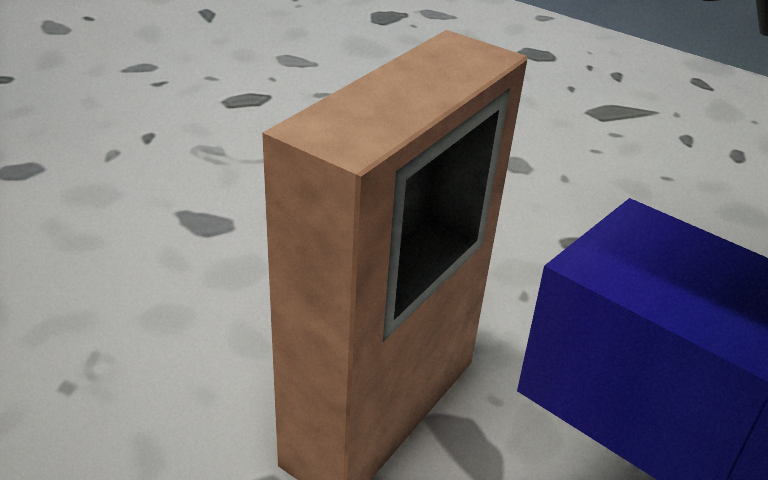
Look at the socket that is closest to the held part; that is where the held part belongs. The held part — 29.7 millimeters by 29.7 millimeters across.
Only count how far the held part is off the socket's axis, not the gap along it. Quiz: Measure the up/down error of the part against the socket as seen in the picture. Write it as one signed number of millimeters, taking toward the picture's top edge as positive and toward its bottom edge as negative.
-3.9 mm
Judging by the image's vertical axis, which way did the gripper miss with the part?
Down
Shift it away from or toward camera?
Toward
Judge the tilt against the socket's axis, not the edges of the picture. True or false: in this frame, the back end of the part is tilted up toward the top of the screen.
False
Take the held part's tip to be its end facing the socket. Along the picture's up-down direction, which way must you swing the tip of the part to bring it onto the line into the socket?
Downward
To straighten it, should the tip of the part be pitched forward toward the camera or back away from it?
The tip should be pitched forward toward the camera.
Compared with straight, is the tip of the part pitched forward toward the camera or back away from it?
The tip is pitched back away from the camera.
